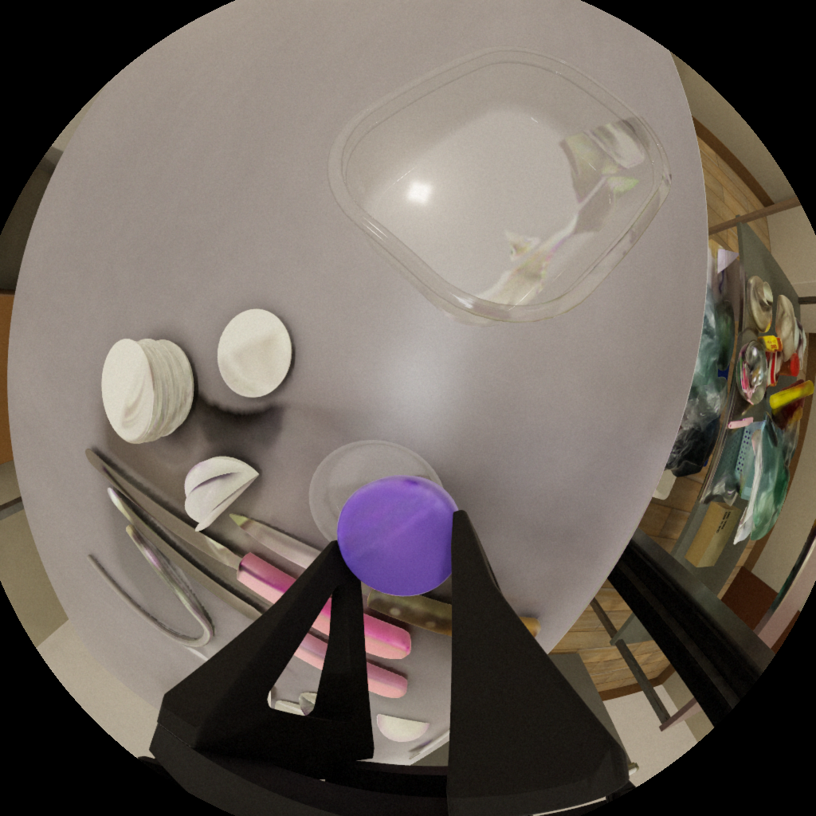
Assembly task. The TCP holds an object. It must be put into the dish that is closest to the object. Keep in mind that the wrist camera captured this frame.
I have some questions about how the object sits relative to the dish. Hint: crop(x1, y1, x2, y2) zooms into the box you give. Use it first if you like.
crop(260, 270, 640, 650)
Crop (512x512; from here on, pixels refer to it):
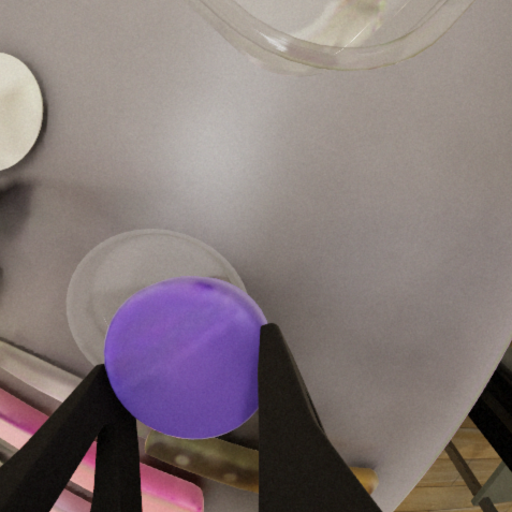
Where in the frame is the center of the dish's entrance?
(156, 319)
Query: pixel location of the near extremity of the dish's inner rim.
(169, 235)
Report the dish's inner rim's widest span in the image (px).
175
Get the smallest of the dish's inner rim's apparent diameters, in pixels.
153
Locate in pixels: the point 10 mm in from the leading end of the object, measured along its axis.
(191, 355)
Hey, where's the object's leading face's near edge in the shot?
(217, 278)
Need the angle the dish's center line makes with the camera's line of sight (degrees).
28
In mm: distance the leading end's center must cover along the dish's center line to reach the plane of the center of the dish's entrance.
20.3 mm
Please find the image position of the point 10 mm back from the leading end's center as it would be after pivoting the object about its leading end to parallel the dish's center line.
(200, 364)
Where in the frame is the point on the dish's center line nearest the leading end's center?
(146, 352)
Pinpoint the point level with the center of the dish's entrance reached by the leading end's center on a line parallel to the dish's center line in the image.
(203, 311)
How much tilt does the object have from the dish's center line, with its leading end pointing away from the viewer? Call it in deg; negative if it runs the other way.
11
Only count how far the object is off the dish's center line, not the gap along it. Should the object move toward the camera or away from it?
away
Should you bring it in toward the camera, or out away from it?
Out away from it
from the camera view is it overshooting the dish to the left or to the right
to the right
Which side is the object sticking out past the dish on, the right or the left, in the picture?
right
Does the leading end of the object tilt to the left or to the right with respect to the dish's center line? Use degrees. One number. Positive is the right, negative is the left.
15
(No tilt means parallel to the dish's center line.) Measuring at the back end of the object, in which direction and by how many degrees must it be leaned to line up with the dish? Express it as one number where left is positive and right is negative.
-15°
